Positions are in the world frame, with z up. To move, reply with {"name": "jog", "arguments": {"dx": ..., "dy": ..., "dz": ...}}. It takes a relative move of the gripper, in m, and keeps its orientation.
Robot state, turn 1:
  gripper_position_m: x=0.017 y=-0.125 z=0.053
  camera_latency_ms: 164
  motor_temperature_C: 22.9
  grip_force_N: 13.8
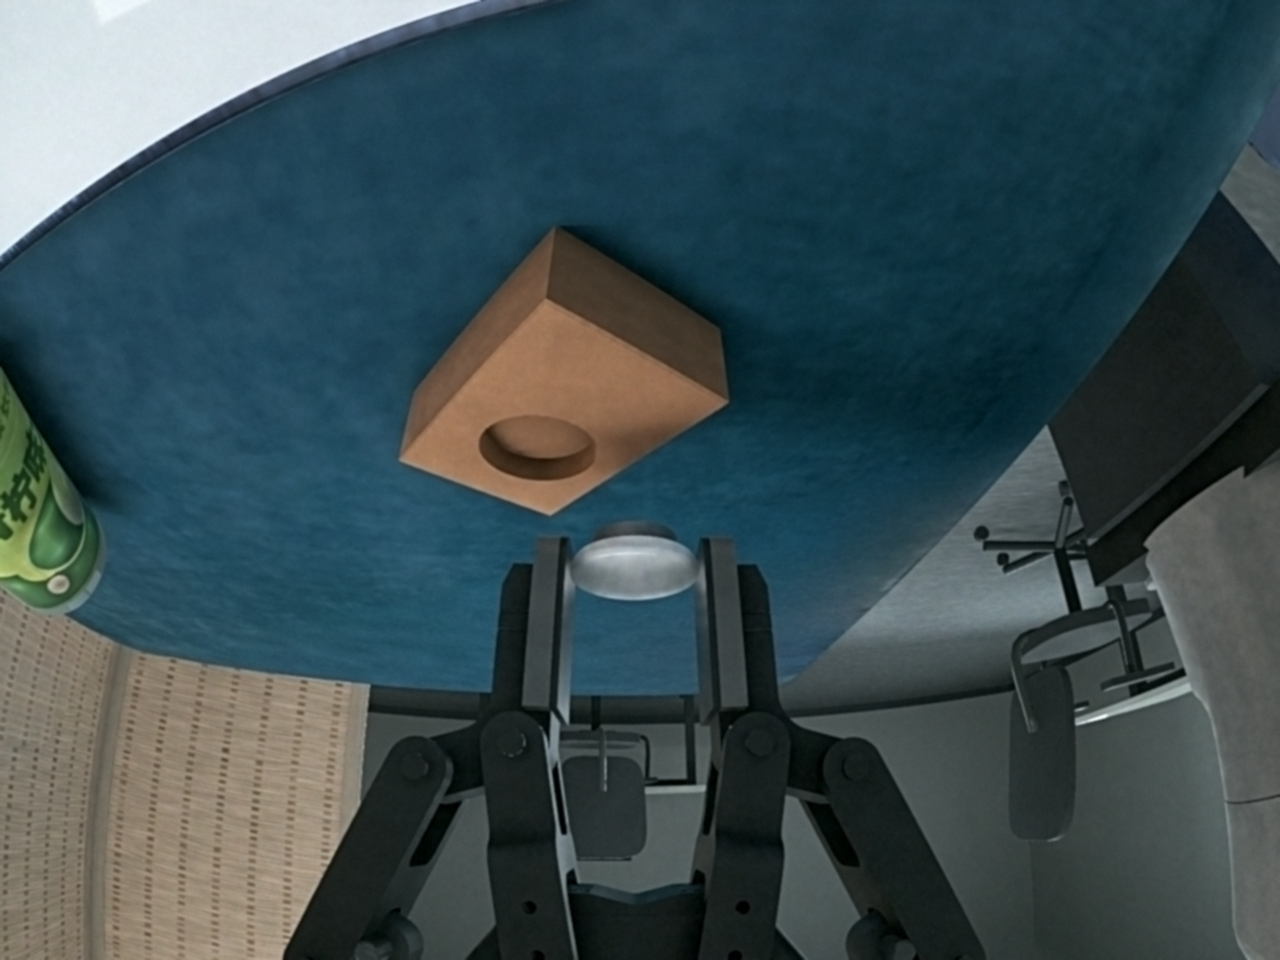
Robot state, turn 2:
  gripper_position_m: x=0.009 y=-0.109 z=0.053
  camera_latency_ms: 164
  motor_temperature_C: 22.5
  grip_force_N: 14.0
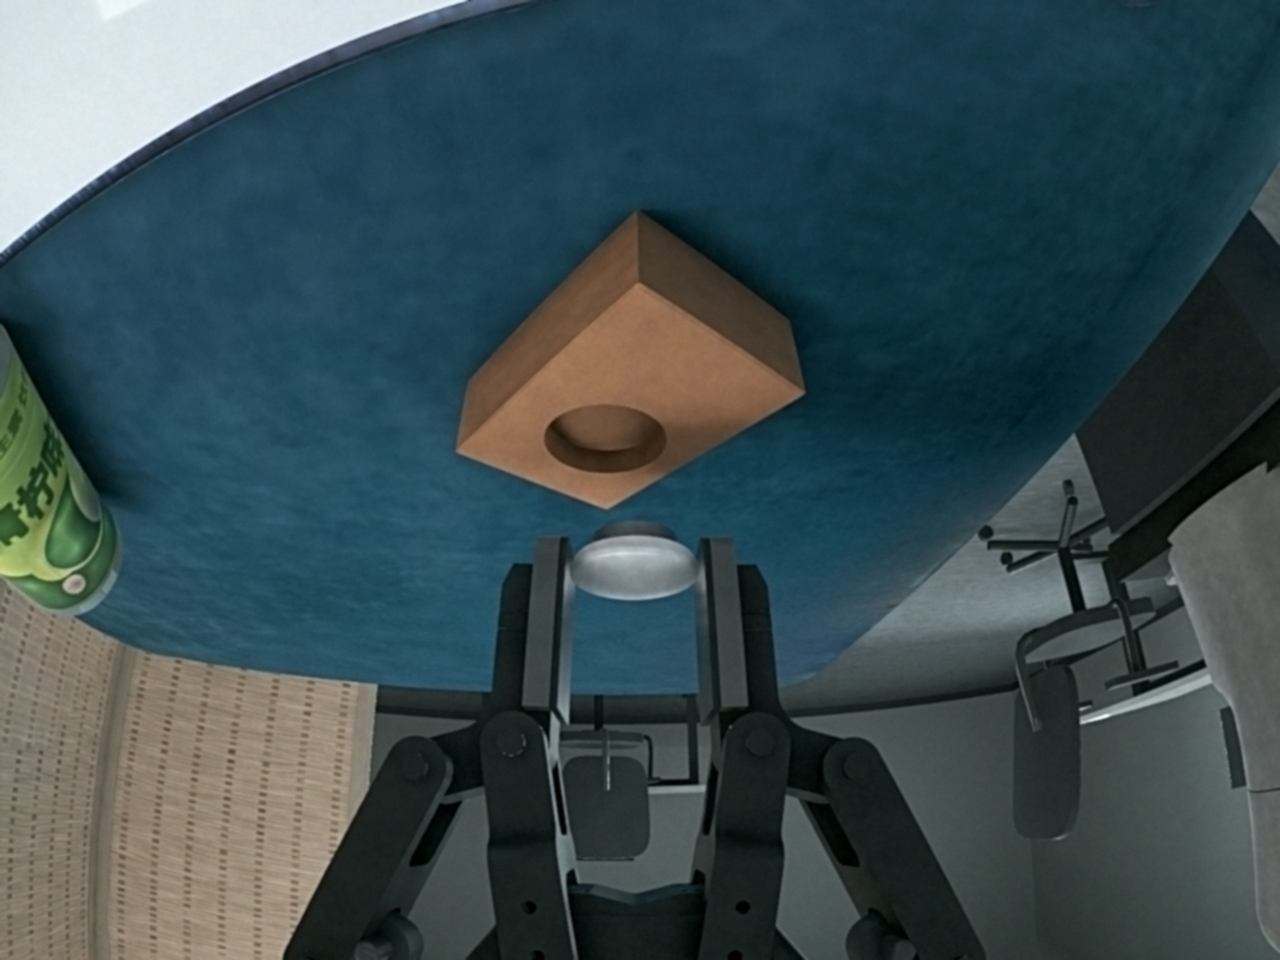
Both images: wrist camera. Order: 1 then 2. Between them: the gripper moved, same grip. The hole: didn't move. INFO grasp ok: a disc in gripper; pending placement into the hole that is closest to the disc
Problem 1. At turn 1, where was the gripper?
x=0.017 y=-0.125 z=0.053
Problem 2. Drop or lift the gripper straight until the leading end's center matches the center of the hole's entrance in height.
{"name": "jog", "arguments": {"dx": 0.000, "dy": 0.000, "dz": -0.025}}
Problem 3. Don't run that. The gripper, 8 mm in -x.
{"name": "jog", "arguments": {"dx": -0.008, "dy": 0.000, "dz": 0.000}}
